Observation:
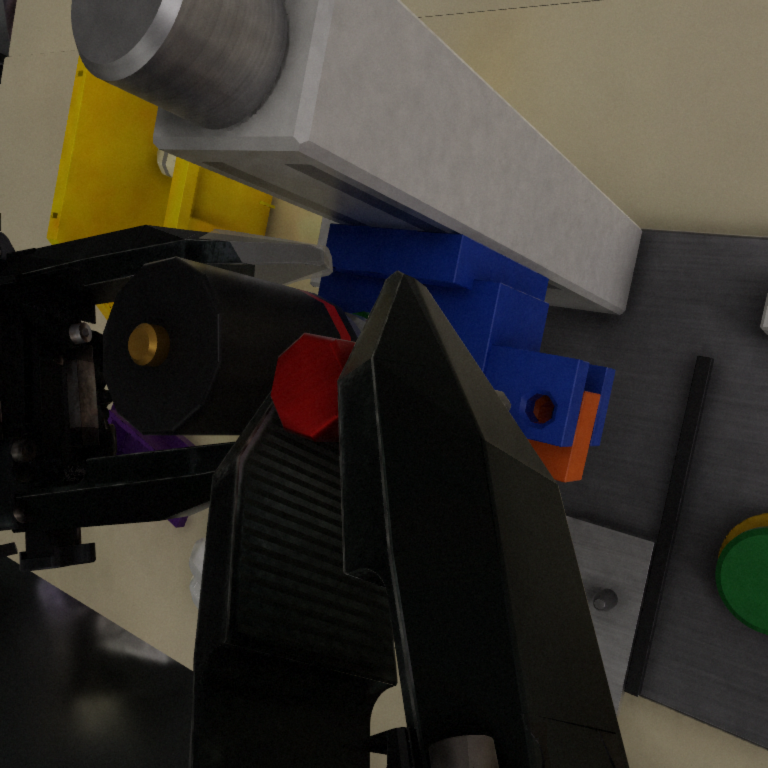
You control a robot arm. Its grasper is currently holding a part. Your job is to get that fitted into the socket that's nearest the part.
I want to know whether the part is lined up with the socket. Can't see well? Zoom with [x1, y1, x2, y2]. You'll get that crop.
[450, 330, 600, 480]
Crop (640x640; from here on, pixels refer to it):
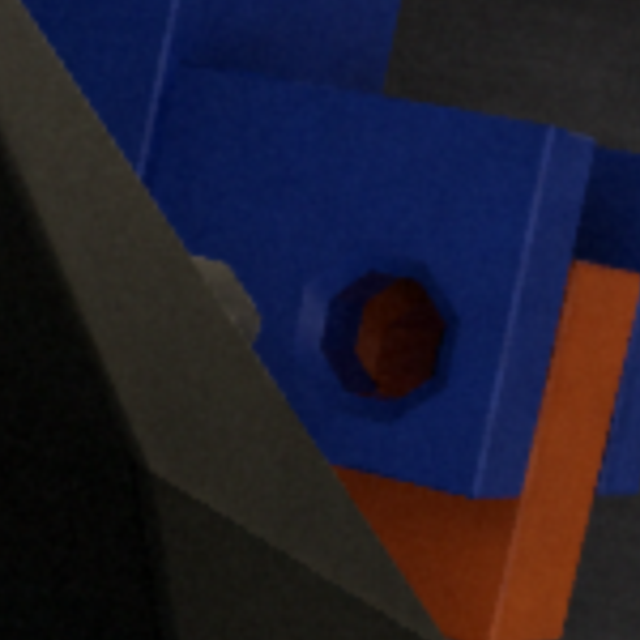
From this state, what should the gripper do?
Tilt the part's back end 3° nearer to the camera, pivoting on its leading end. Move the part 4.3 mm further from the camera. Then slide it straight in.
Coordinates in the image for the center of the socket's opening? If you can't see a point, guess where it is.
[375, 335]
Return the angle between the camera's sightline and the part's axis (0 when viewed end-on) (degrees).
27°
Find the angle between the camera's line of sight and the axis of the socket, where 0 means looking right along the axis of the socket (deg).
22°
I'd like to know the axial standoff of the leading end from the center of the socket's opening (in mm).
29.1 mm
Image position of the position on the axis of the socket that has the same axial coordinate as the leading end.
[161, 315]
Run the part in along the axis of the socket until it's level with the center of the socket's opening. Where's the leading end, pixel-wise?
[445, 342]
